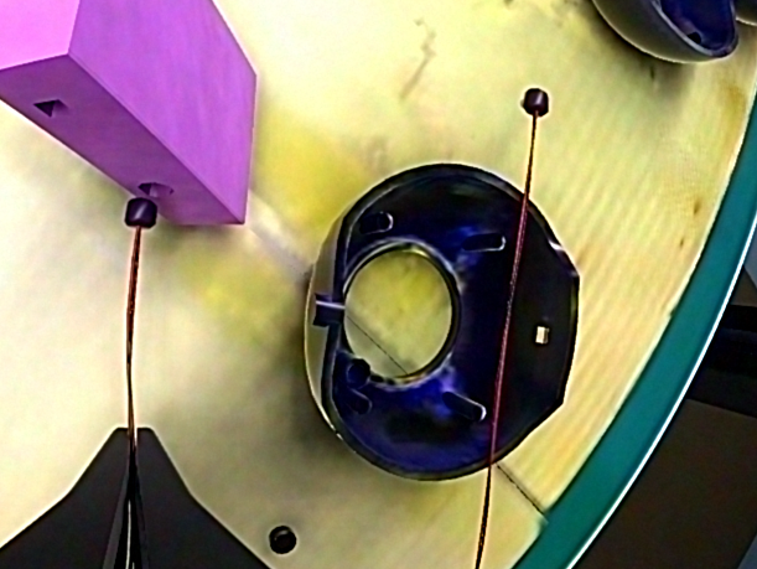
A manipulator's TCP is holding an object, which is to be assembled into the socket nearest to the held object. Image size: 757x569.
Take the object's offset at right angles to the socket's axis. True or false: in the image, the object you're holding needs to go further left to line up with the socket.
False
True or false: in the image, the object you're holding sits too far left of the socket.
True
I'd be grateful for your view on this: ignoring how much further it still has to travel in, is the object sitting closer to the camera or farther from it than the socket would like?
farther
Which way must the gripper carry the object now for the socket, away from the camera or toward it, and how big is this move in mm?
Toward the camera, 3 mm.
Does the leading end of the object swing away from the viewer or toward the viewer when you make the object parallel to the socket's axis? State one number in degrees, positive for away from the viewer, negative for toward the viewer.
-0.5
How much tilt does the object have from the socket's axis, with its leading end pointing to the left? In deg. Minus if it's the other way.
+3.4
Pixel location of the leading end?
(141, 201)
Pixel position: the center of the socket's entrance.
(157, 189)
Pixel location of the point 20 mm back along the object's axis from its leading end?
(133, 301)
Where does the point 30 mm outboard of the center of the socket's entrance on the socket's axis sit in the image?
(135, 345)
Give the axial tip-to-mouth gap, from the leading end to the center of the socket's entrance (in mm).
2
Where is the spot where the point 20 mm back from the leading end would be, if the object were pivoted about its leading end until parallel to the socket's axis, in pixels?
(127, 301)
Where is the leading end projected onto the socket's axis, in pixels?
(156, 198)
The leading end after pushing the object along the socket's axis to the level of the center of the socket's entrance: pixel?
(142, 193)
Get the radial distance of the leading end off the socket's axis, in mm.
4
